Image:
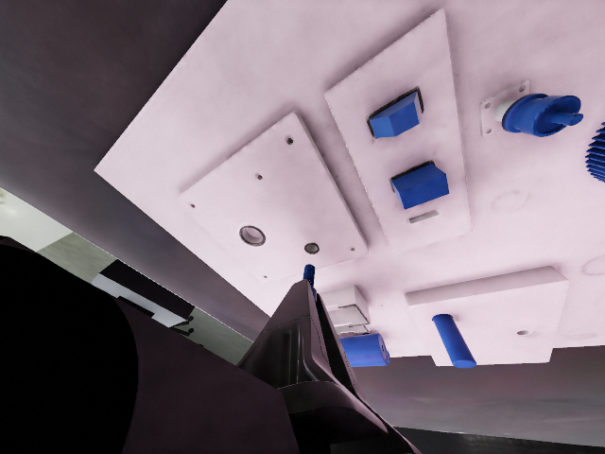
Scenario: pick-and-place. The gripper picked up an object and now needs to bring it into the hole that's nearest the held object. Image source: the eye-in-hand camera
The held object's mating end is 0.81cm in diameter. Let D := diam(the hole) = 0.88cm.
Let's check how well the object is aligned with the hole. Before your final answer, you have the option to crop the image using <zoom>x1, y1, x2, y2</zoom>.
<zoom>270, 220, 370, 320</zoom>
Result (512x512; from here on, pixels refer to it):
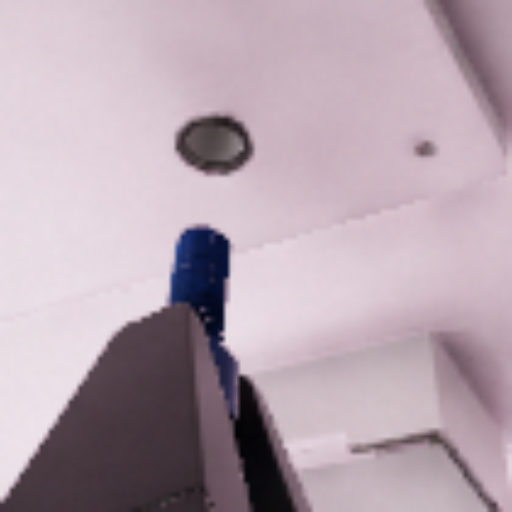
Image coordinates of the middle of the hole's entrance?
[214, 145]
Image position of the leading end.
[204, 243]
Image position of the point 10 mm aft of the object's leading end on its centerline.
[197, 298]
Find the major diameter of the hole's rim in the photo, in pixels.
57 px
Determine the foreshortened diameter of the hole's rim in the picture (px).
41 px
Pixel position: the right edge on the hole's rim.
[242, 149]
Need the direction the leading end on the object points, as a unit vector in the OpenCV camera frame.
[0.12, -0.58, 0.81]
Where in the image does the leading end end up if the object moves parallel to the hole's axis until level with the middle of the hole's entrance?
[214, 162]
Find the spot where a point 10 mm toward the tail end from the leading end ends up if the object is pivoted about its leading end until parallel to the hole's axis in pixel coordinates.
[196, 299]
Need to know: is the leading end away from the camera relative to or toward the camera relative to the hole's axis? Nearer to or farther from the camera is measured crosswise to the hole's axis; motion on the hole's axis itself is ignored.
Away
